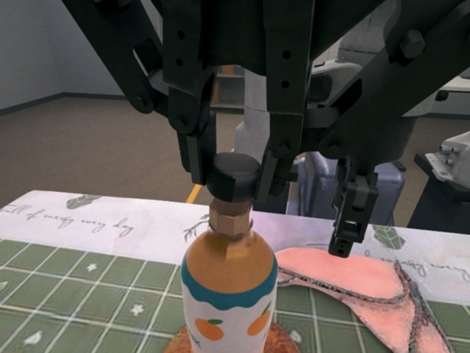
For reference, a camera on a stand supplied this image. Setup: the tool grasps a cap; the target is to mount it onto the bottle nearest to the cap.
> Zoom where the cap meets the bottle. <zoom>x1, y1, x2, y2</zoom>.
<zoom>170, 140, 280, 250</zoom>
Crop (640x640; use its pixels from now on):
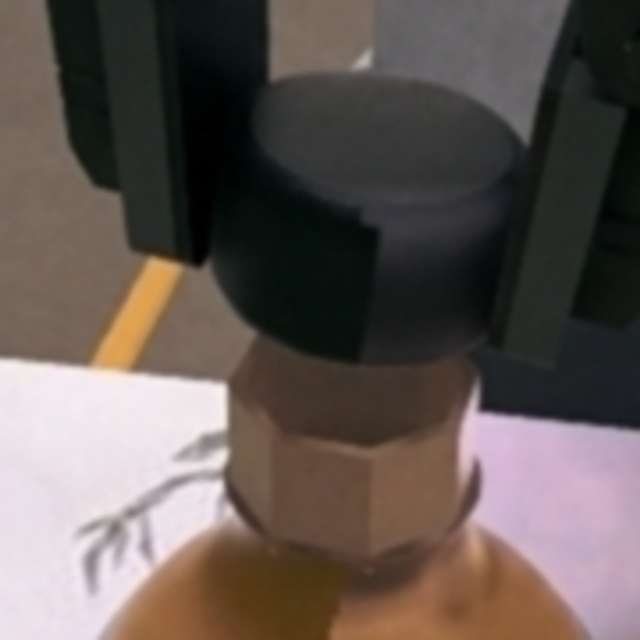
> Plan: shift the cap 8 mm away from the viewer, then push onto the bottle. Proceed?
Not yet. That move goes the wrong way. Tilt the cap's back end 6.1° to the left and 2.8° away from the viewer, pivoting on its bottom. Shift the cap 8 mm toward the viewer. Then push it straight on.
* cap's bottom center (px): (358, 286)
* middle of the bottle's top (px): (356, 377)
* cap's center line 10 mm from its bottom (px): (371, 201)
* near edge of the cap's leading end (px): (354, 377)
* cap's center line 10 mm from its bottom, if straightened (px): (360, 198)
